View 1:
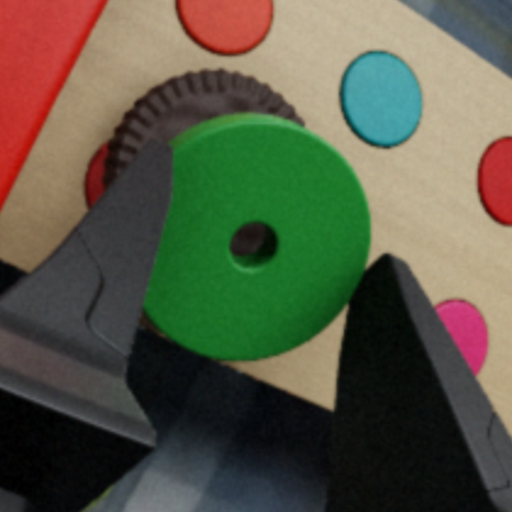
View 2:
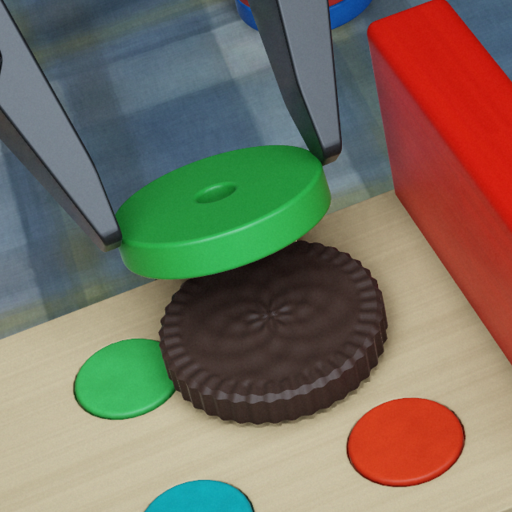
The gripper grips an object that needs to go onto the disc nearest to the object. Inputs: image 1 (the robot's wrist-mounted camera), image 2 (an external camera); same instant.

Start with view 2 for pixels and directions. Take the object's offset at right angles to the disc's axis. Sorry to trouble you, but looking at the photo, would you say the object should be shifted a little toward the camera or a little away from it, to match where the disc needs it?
toward

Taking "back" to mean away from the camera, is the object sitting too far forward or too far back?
too far back

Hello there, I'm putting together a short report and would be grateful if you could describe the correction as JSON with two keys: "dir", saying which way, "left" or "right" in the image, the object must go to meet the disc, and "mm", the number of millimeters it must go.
{"dir": "right", "mm": 4}

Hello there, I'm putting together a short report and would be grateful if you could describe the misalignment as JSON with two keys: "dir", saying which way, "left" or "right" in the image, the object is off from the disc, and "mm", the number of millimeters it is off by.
{"dir": "left", "mm": 4}

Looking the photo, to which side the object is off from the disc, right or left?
Left

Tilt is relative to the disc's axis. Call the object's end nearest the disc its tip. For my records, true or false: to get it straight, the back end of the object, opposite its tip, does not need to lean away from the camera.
True

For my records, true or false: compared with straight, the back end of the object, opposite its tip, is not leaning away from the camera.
False

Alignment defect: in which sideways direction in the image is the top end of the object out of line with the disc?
Left

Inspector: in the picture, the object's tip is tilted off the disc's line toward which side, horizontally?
Right

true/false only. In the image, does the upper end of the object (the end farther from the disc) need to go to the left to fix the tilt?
false
